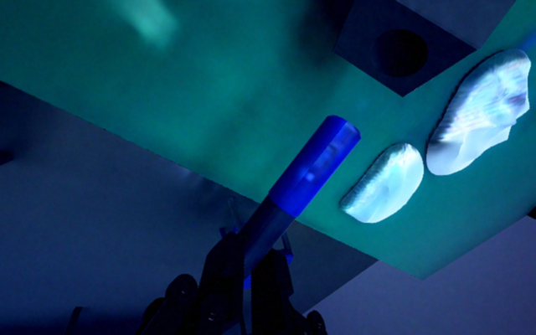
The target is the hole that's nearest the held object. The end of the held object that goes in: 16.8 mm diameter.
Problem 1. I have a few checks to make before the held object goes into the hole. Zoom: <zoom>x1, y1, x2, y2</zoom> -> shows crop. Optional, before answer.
<zoom>220, 0, 500, 280</zoom>
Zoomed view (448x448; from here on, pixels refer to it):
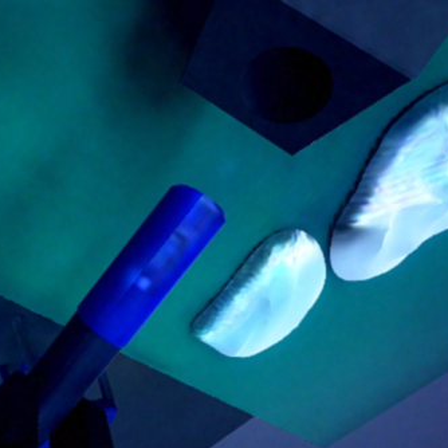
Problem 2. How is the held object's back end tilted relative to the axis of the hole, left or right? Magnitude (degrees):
1.5° left
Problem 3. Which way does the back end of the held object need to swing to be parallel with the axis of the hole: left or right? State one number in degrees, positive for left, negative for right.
-1.5
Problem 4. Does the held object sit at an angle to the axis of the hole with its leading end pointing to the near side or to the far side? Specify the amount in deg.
10.3° to the near side
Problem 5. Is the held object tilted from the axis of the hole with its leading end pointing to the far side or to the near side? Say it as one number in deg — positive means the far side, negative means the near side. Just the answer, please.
-10.3
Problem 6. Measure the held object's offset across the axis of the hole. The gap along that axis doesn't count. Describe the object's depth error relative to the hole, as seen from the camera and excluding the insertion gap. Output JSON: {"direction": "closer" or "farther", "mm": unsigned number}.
{"direction": "farther", "mm": 4}
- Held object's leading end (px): x=199, y=201
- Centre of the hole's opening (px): x=281, y=89
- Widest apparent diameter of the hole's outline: 94 px
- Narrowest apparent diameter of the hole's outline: 76 px
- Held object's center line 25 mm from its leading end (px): x=139, y=277
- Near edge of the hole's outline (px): x=309, y=51
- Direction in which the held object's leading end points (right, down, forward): [0.58, -0.79, -0.18]
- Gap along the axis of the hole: 32 mm
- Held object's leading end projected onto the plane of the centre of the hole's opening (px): x=272, y=103
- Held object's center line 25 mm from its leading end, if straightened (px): x=141, y=278
